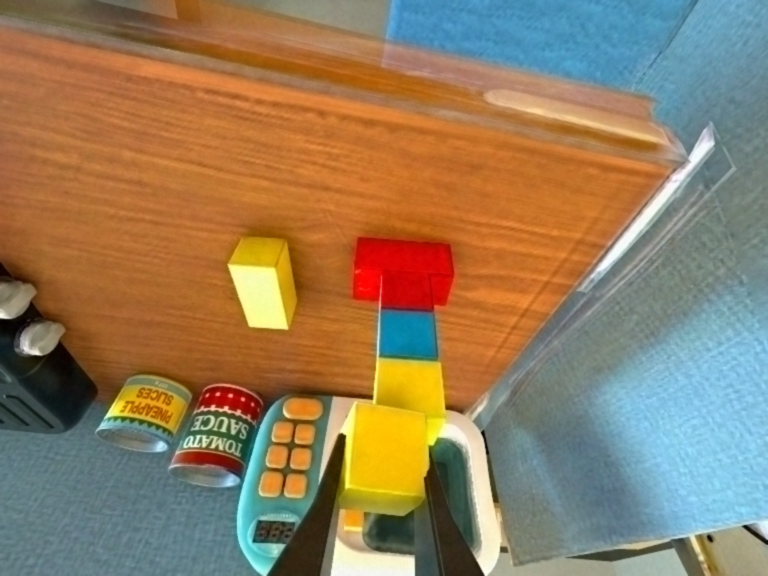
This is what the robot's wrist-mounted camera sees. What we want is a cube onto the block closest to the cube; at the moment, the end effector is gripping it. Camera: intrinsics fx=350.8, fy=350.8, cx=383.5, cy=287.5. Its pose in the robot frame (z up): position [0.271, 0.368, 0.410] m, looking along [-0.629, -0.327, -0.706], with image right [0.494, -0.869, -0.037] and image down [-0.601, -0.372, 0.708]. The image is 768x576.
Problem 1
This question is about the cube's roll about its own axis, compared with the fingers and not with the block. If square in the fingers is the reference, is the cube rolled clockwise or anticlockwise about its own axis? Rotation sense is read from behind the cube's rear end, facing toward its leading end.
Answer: clockwise

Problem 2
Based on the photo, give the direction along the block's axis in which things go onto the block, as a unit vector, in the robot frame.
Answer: [0.00, 0.00, -1.00]

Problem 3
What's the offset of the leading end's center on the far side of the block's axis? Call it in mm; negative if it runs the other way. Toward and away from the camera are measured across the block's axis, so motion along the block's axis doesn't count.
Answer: -17

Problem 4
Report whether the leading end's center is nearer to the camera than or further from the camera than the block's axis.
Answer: nearer

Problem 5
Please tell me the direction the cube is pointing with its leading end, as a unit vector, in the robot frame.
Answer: [0.01, 0.00, -1.00]

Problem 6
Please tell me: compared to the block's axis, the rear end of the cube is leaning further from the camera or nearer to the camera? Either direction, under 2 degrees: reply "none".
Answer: none

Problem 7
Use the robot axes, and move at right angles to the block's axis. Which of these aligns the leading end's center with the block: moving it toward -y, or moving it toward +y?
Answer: -y

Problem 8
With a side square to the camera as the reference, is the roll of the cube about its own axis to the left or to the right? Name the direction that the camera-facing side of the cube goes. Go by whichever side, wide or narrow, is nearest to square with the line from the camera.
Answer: right

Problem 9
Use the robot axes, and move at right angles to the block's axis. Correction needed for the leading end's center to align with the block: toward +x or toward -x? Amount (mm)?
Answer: -x, 9 mm

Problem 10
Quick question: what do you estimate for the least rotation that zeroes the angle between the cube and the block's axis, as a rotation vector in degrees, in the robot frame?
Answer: [0, 1, 0]

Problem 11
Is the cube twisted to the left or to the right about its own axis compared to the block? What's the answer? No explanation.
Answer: right

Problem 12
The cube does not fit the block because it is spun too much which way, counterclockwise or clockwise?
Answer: clockwise

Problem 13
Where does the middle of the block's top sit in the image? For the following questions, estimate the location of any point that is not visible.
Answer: x=406, y=431

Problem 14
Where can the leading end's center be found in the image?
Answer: x=381, y=421

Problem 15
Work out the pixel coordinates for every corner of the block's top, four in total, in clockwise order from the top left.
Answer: x=373, y=414, x=447, y=419, x=434, y=446, x=370, y=442

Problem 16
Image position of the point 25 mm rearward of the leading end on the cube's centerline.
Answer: x=378, y=489

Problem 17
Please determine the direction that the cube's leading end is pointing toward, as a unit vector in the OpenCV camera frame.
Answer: [0.04, -0.71, 0.70]

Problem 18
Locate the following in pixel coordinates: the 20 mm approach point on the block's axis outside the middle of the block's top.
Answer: x=406, y=480

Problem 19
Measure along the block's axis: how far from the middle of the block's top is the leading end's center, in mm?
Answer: 3 mm

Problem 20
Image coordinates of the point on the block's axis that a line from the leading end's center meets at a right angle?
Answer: x=406, y=439

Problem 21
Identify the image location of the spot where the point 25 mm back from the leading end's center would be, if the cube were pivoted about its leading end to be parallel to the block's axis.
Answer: x=378, y=489

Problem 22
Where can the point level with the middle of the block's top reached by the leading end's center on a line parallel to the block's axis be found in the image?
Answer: x=382, y=413
